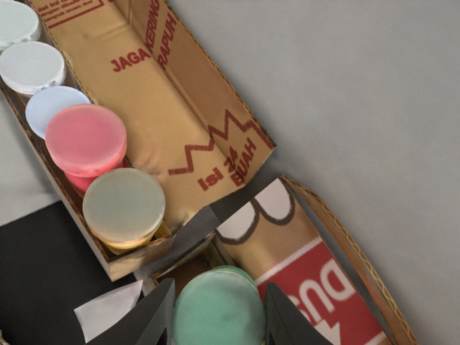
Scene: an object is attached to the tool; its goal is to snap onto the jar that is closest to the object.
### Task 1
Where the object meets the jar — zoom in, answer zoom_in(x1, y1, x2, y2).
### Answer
zoom_in(150, 185, 310, 345)
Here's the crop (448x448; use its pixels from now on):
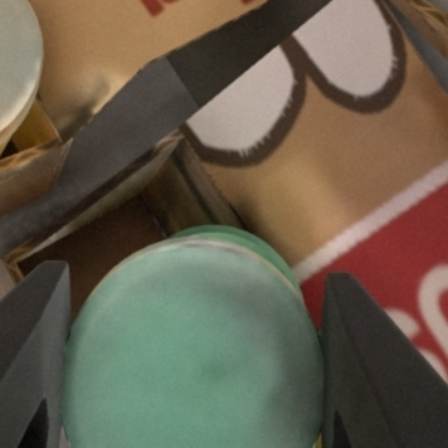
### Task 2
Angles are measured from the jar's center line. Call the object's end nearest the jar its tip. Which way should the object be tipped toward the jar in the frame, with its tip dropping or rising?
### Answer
dropping
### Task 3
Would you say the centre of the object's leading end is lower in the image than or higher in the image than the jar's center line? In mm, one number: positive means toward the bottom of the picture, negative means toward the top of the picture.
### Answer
6
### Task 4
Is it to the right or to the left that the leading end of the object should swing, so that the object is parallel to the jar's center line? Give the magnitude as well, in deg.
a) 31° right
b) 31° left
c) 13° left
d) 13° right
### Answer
c
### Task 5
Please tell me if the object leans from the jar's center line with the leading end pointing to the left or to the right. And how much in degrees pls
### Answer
13° right
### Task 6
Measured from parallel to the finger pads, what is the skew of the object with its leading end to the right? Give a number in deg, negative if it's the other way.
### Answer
0
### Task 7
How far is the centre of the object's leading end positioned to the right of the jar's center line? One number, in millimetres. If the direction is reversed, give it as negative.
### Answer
-5
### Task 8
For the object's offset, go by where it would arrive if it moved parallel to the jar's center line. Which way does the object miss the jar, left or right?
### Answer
left
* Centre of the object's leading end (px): x=194, y=366
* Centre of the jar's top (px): x=216, y=321
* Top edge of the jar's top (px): x=217, y=224
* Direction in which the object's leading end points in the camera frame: [-0.02, 0.17, 0.99]
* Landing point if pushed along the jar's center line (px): x=181, y=369
